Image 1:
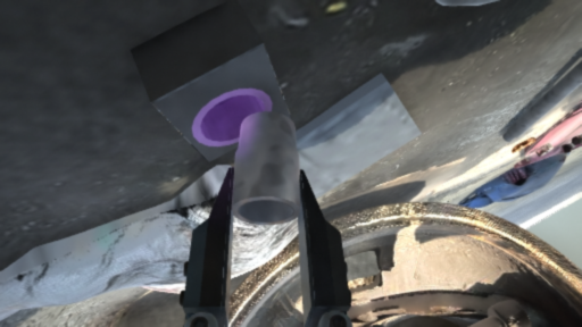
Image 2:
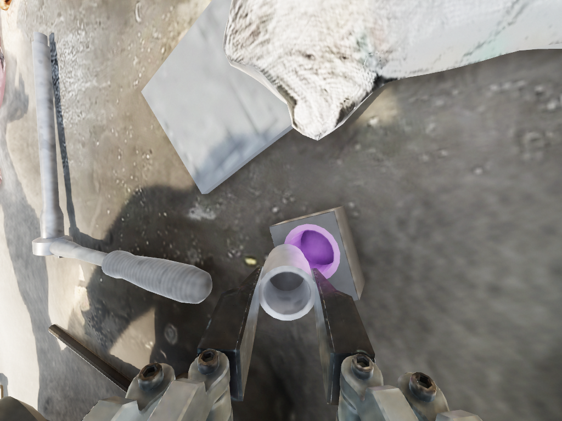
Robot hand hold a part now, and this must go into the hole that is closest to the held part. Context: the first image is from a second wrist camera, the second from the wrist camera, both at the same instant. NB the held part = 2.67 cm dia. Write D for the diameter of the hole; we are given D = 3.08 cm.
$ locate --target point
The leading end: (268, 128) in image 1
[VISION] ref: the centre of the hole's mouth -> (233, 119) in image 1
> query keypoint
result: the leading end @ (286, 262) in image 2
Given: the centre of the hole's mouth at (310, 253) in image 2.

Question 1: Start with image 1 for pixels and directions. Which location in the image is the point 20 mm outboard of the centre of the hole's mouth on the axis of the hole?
(250, 153)
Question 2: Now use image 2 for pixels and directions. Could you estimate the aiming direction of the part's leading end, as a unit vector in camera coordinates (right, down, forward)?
[0.01, -0.14, 0.99]
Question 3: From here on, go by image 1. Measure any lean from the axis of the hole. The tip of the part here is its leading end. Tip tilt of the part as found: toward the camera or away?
As found, the tip is tilted 7.8° away from the camera.
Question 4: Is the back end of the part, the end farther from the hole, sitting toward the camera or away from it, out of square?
Toward the camera
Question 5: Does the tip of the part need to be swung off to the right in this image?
No.
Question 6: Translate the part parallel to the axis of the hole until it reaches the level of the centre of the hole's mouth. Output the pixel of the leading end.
(256, 107)
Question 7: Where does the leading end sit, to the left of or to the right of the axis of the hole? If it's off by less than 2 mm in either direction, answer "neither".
right
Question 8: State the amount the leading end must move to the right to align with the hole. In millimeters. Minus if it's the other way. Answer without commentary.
-11.8
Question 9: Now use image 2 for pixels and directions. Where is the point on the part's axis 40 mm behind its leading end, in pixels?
(287, 293)
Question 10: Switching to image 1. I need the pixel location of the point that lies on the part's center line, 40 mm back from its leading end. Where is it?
(266, 211)
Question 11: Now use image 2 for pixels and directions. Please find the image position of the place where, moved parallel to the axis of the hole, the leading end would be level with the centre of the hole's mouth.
(294, 256)
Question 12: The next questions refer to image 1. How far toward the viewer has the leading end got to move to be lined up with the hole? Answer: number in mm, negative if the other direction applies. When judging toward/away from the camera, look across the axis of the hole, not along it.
-0.5
